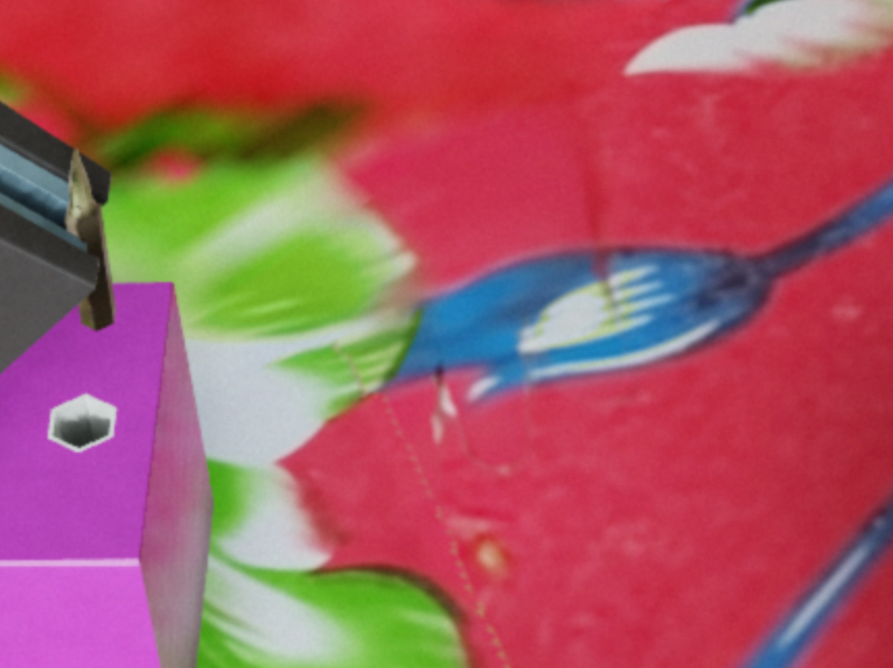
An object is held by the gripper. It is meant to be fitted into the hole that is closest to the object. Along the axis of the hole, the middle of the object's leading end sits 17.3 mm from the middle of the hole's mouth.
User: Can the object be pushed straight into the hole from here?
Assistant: No. Shift the object 0.41 cm left. Then guide it straight in.

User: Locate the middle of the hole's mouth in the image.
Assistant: (82, 423)

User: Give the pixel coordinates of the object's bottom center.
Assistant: (98, 317)

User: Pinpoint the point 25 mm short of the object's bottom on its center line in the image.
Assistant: (74, 157)

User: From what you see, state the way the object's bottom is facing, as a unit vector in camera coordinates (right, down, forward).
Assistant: [0.08, 0.70, 0.71]

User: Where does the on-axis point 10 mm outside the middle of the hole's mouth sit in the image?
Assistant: (69, 363)

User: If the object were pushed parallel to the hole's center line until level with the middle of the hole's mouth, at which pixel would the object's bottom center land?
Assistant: (119, 421)

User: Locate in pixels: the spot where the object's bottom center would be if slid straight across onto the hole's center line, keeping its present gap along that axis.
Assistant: (60, 319)
